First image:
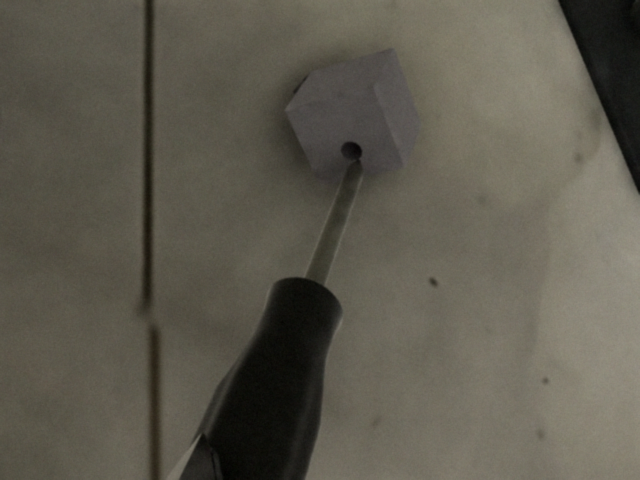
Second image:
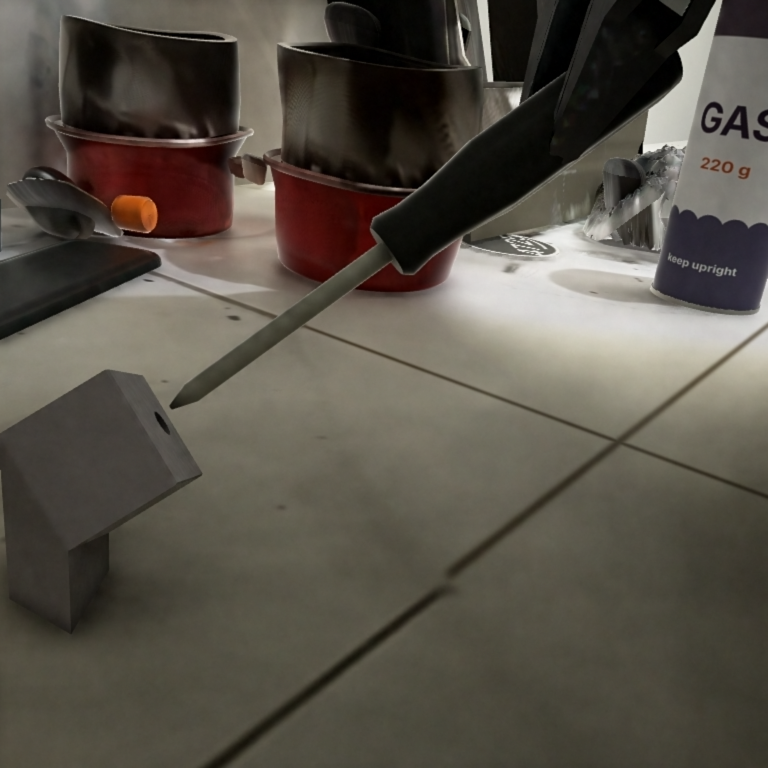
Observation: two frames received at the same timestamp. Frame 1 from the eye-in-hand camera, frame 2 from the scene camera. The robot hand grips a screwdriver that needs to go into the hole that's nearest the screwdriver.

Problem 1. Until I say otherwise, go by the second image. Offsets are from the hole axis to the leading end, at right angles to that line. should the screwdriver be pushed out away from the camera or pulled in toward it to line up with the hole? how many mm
pulled in toward the camera, 2.3 mm

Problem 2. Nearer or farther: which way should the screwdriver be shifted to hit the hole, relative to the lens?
Nearer

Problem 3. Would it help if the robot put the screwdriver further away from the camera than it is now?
No

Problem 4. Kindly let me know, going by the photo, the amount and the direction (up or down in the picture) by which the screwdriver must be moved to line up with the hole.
Down, 2.0 mm

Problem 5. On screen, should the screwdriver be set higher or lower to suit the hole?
lower

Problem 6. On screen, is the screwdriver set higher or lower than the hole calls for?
higher

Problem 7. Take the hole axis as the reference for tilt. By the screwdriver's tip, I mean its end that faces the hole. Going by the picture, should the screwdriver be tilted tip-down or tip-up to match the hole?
tip-up
